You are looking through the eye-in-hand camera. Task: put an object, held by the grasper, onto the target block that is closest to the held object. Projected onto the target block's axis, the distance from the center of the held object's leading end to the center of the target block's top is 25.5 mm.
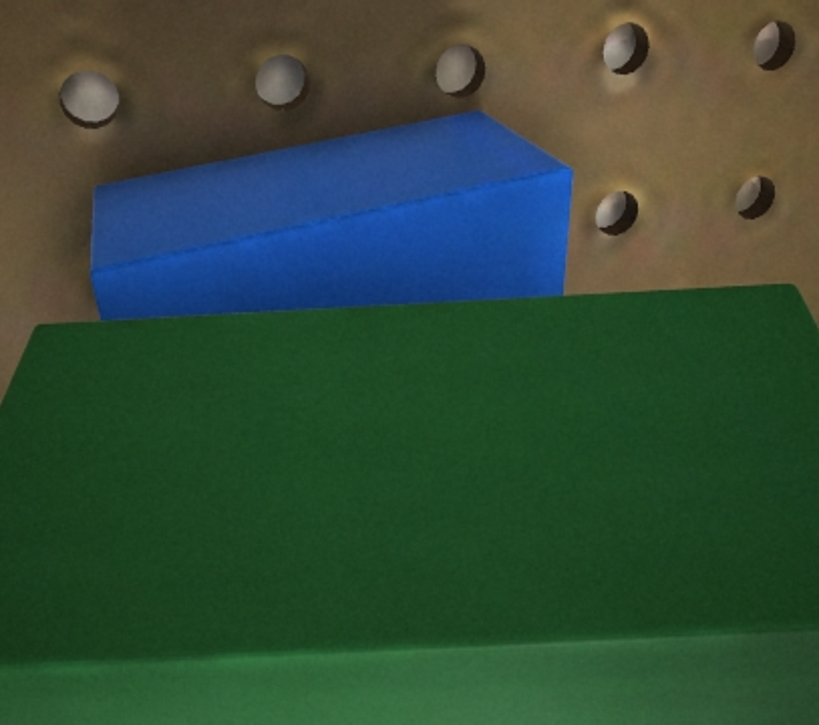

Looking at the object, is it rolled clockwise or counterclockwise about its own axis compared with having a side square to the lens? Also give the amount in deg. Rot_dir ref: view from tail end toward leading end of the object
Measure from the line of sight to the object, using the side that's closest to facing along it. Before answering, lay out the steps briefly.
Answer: Across its leading end, its midline runs from (114, 547) to (727, 524)
Square to the camera, that would run from (113, 545) to (726, 527)
So it's rolled about 1° counterclockwise
So: counterclockwise, 1°
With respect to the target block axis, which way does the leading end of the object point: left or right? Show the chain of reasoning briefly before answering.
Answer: Leading end at (420, 536)
10 mm back along its center line: (422, 622)
If it were straight, that would be at (451, 601)
The difference has a component of 34.9 px left
At about 10.96 px/mm, that's 34.9 / 10.96 = 3.2 mm
Its tail end leans asin(3.2 / 10) = 19° that way, so its leading end points right
So: right
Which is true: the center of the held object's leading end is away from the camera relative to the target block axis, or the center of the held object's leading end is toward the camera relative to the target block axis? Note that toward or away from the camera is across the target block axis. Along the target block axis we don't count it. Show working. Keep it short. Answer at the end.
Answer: Leading end at (420, 536), target block at (365, 445)
Gap along the axis ≈ 25.5 mm
Pushed straight on, it lands at (362, 413)
Its miss has a component of 30.4 px toward the camera
Scale that way ≈ 6.77 px/mm
Offset = 30.4 / 6.77 = 4.5 mm
So: toward
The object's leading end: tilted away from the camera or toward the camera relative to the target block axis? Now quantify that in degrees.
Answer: toward, 9°
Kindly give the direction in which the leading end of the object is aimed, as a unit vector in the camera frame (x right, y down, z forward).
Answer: [-0.02, -0.66, 0.75]
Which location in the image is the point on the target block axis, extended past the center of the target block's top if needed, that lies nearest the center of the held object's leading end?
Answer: (423, 572)
